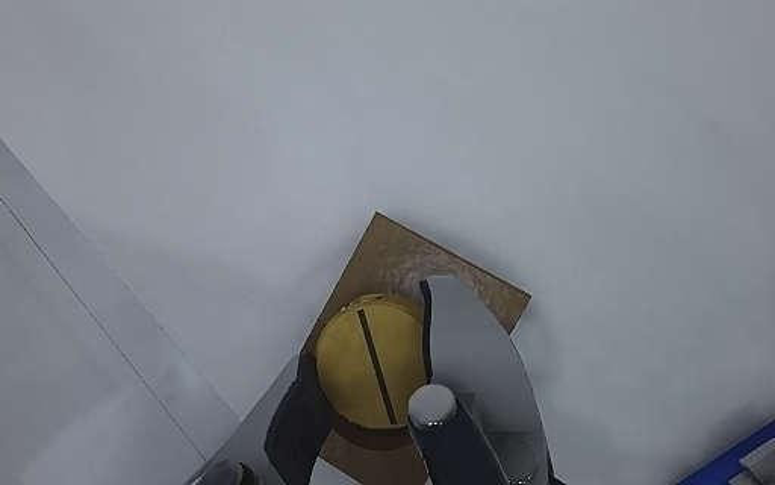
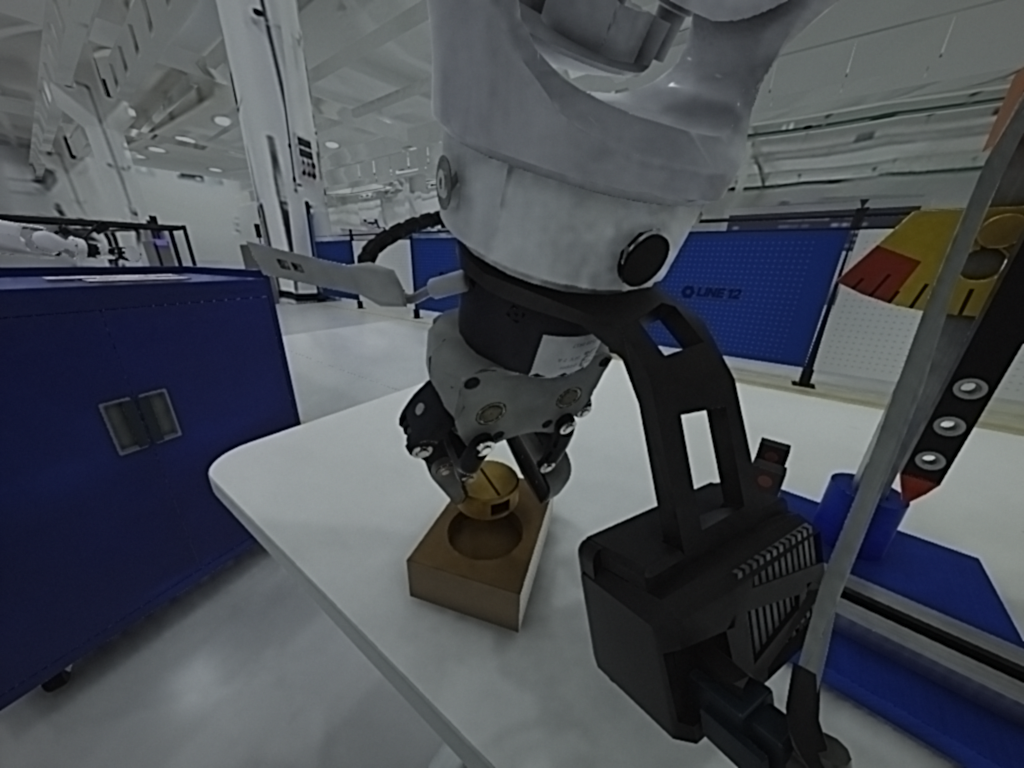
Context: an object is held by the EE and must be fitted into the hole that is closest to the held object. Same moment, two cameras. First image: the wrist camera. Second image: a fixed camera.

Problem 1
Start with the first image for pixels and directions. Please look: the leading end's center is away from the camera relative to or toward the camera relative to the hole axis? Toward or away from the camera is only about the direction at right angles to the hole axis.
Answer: toward
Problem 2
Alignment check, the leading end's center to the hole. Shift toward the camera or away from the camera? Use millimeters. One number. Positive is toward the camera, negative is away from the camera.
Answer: -17.7
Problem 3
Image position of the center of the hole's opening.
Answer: (377, 389)
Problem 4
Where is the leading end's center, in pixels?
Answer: (384, 349)
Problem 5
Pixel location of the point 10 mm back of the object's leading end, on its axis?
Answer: (379, 359)
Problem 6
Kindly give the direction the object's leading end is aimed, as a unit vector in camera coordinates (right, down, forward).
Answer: [0.12, -0.04, 0.99]
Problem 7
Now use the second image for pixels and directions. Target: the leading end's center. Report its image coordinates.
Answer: (487, 497)
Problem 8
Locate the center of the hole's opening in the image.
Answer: (485, 529)
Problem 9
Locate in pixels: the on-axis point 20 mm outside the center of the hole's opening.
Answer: (485, 502)
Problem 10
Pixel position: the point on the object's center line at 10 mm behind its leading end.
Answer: (487, 485)
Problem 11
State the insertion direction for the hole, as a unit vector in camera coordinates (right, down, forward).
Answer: [-0.03, 0.94, 0.35]
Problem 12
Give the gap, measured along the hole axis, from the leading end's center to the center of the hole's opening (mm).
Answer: 8.7 mm
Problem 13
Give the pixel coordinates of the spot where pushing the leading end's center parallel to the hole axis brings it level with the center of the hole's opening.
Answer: (487, 508)
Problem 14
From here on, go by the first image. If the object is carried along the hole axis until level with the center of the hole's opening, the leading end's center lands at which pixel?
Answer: (386, 342)
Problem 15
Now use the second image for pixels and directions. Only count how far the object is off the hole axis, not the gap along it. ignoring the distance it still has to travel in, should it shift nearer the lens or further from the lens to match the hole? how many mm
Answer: nearer the lens, 17.9 mm
